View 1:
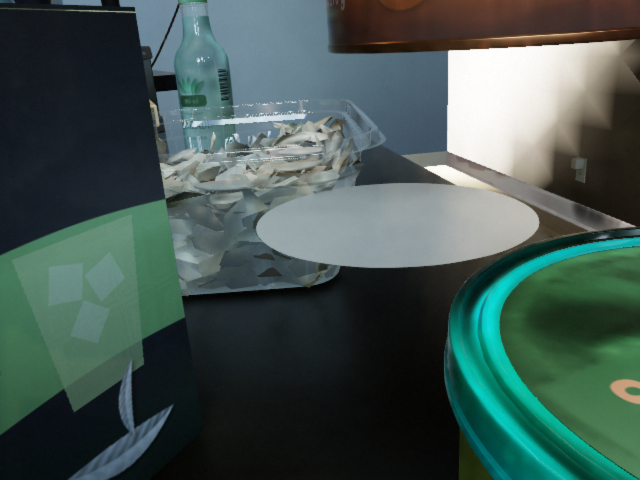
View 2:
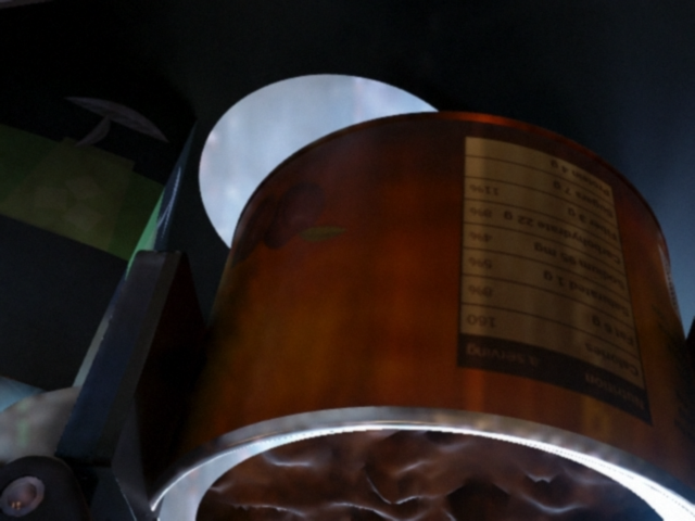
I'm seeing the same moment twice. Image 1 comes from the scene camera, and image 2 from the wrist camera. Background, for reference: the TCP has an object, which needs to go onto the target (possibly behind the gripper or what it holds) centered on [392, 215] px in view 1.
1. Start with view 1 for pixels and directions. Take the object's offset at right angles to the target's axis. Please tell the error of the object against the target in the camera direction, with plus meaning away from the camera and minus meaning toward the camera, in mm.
+14.8 mm
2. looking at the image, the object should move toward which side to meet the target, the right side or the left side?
the left side
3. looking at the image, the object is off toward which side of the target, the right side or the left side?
the right side
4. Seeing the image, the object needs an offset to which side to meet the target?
The left
